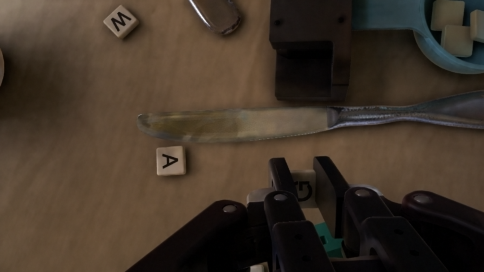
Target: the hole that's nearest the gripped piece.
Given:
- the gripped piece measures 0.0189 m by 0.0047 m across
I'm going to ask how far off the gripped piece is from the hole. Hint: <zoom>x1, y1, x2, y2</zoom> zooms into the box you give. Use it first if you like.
<zoom>250, 130, 380, 260</zoom>
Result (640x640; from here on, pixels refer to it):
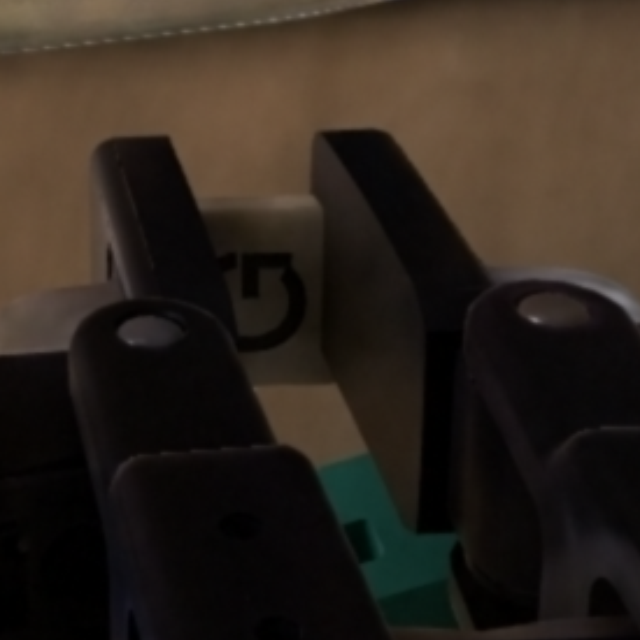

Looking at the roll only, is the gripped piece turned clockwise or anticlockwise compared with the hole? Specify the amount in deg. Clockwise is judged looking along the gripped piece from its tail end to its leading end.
clockwise, 8°

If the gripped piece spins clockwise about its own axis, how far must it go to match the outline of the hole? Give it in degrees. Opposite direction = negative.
-8

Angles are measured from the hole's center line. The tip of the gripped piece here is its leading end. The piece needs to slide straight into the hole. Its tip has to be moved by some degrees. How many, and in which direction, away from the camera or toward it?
4 degrees, away from the camera.

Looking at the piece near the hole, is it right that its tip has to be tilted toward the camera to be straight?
No

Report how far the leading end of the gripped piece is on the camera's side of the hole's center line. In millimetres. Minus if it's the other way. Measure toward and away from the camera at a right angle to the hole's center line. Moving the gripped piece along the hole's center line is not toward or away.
0

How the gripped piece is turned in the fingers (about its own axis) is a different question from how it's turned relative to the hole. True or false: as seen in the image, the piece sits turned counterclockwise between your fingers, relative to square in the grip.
False

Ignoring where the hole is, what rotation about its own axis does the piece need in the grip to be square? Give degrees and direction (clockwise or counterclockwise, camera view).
6° counterclockwise

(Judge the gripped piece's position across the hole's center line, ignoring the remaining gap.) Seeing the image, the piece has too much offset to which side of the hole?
The right

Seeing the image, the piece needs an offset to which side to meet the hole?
The left

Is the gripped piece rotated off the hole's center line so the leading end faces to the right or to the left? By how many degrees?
left, 13°

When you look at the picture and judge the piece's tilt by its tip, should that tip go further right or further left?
The tip should go further right.

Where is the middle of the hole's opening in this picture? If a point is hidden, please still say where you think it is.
(279, 565)

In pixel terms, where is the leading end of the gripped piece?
(246, 380)

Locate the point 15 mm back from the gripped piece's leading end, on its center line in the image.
(243, 239)

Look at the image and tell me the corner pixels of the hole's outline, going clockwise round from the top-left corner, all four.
(175, 574), (368, 516), (388, 555), (188, 615)

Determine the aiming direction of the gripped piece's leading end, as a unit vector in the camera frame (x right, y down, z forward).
[0.06, 0.97, 0.24]

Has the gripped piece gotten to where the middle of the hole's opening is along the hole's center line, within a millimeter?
no

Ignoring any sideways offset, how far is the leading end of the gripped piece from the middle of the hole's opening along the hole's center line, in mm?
22 mm

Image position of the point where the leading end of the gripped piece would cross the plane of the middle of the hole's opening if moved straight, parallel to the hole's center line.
(298, 562)
